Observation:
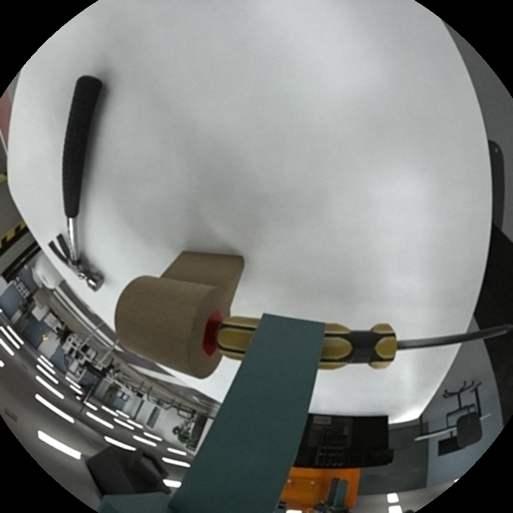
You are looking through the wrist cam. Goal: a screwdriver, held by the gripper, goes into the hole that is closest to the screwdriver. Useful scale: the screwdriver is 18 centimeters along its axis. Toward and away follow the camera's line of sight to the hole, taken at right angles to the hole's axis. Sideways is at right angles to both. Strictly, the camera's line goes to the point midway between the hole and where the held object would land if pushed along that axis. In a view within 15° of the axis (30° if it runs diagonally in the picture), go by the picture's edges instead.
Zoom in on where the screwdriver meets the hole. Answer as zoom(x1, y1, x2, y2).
zoom(130, 180, 410, 460)
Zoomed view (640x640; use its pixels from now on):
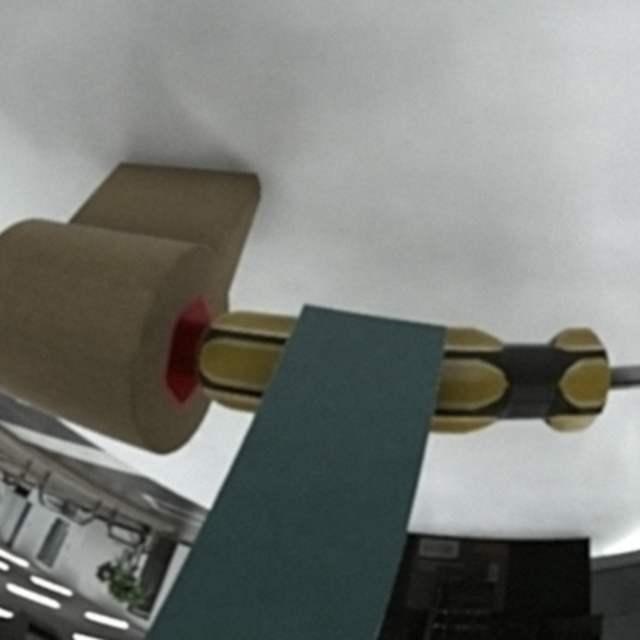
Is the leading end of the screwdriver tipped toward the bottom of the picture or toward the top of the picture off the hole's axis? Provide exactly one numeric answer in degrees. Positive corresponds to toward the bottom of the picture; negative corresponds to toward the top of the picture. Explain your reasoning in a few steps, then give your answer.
Leading end at (201, 354)
50 mm back along its center line: (451, 380)
If it were straight, that would be at (449, 391)
The difference has a component of 10.8 px toward the top of the picture
At about 5.15 px/mm, that's 10.8 / 5.15 = 2.1 mm
Its tail end leans asin(2.1 / 50) = 2° that way, so its leading end points toward the bottom of the picture
So: 2
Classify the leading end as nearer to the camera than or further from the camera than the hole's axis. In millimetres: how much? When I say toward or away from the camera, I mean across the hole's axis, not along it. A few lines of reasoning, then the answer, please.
Leading end at (201, 354), hole at (191, 352)
Gap along the axis ≈ 5.6 mm
Pushed straight in, it lands at (177, 348)
Its miss has a component of 13.7 px nearer to the camera
Scale that way ≈ 1.82 px/mm
Offset = 13.7 / 1.82 = 7.5 mm
So: nearer, 7.5 mm
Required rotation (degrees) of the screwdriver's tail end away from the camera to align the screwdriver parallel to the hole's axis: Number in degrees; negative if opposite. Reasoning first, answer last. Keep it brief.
If it were straight, the screwdriver would be seen about 69° from end-on
It's seen about 67° from end-on
Its tail end leans 69 - 67 = 2° nearer to the camera, so its leading end points further from the camera
So: 2
